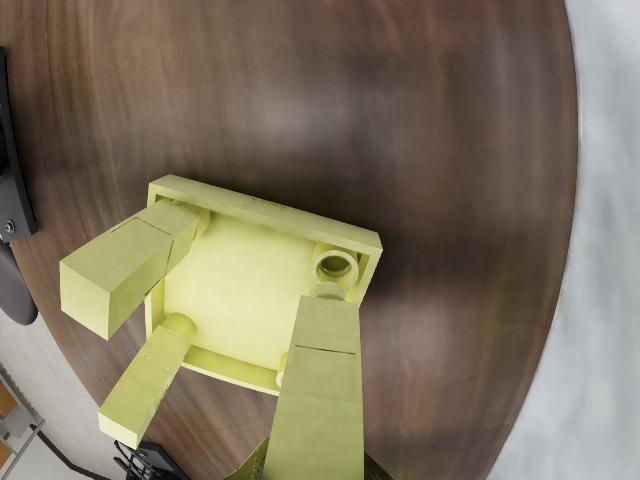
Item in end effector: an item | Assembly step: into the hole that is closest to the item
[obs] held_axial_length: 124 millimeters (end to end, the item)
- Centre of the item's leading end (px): (328, 294)
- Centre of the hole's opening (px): (334, 272)
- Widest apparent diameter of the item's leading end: 34 px
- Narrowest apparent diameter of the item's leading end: 28 px
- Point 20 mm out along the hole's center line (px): (333, 287)
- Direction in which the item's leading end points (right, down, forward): [0.07, -0.41, 0.91]
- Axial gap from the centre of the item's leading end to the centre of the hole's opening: 2.3 cm
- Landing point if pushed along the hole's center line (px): (329, 276)
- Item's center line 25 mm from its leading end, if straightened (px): (326, 319)

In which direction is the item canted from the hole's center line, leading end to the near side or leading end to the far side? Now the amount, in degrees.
2° to the near side

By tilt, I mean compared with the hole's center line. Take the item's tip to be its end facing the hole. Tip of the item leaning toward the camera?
Yes

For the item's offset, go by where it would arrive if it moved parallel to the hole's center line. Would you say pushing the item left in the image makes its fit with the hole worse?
Yes

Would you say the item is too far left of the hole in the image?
Yes

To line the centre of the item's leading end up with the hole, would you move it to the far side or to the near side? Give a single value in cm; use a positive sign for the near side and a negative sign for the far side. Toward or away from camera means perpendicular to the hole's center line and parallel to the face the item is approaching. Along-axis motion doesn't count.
0.3

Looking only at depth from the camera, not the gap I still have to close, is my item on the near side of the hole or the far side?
It's on the far side.

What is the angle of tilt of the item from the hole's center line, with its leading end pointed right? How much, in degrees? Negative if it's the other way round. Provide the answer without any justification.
1
